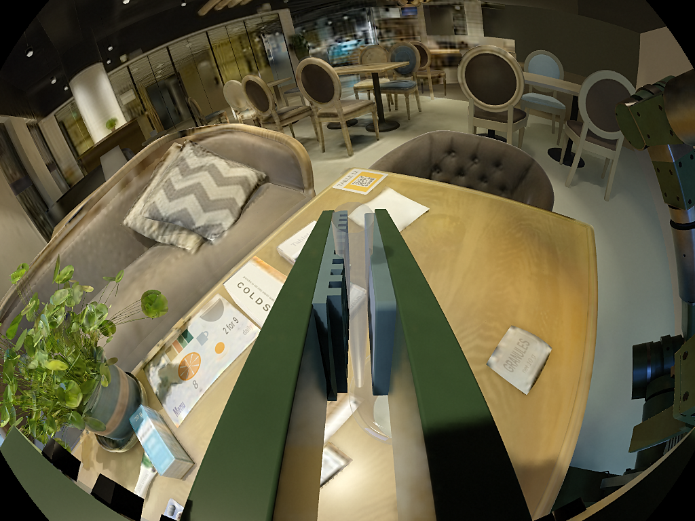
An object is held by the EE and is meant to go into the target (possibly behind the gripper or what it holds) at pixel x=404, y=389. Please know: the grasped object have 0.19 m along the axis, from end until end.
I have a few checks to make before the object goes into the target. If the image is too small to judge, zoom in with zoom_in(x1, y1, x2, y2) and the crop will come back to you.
zoom_in(230, 231, 520, 521)
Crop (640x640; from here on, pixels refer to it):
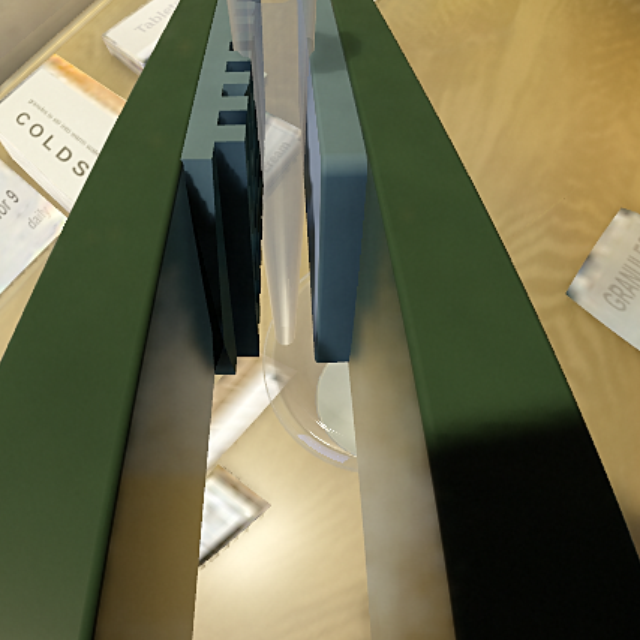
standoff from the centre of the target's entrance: 7.0 mm
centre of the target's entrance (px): [384, 349]
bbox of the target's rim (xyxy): [296, 271, 472, 434]
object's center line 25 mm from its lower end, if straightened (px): [274, 311]
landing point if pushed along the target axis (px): [287, 341]
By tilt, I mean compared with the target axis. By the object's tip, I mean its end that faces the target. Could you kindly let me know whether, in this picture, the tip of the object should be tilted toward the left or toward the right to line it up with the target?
The tip should be tilted toward the right.
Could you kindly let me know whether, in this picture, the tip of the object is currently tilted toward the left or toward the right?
The tip is tilted toward the left.
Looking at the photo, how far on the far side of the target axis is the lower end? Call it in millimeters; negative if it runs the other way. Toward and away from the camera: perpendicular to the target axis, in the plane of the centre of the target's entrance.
12.3
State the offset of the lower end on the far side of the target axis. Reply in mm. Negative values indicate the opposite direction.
12.3
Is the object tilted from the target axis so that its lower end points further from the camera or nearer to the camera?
further
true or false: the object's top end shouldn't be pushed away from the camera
false
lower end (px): [285, 335]
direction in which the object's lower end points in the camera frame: [0.04, 0.56, 0.83]
